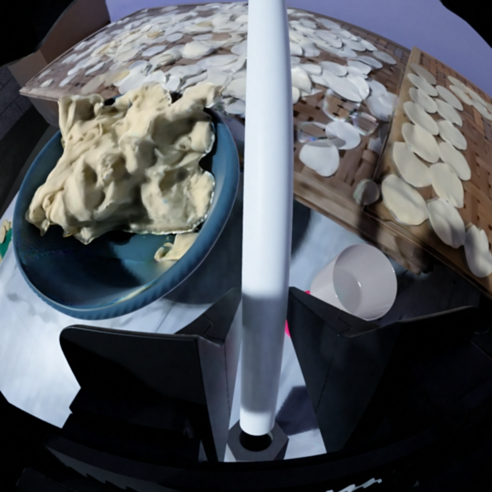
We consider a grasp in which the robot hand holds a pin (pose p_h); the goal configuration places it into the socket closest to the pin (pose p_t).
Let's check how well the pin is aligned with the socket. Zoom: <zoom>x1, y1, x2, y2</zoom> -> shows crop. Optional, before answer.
<zoom>160, 272, 380, 492</zoom>
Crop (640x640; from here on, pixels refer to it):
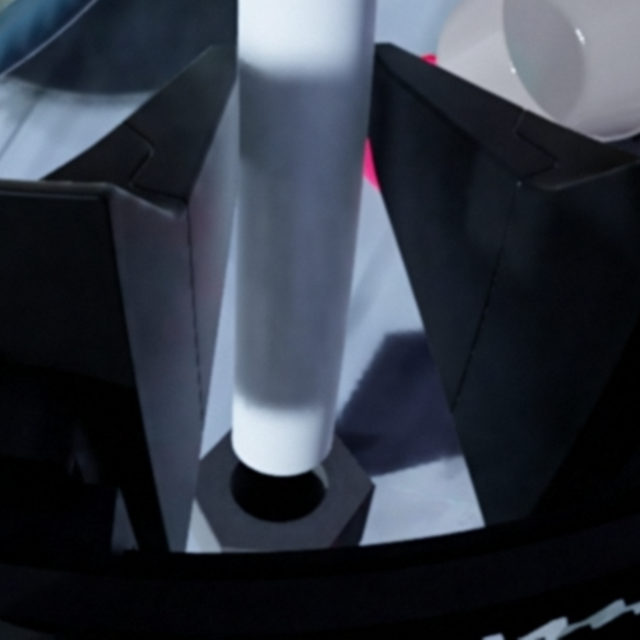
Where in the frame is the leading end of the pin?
(282, 439)
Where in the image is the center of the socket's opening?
(278, 483)
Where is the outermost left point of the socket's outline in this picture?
(229, 481)
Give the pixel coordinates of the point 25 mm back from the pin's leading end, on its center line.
(288, 358)
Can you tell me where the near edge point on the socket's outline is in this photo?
(277, 522)
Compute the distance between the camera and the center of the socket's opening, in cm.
18.3 cm
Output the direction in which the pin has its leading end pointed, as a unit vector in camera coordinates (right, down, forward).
[-0.02, 0.99, 0.15]
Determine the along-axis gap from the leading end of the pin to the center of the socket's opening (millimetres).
29
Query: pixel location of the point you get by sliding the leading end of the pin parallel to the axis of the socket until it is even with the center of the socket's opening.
(279, 503)
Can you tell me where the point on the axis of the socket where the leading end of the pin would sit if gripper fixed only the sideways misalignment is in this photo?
(281, 417)
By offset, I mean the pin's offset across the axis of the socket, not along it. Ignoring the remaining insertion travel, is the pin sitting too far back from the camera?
No.
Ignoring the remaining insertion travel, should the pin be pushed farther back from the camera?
Yes.
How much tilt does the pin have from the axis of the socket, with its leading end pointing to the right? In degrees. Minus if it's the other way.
-1
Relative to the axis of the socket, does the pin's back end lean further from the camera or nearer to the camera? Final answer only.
further
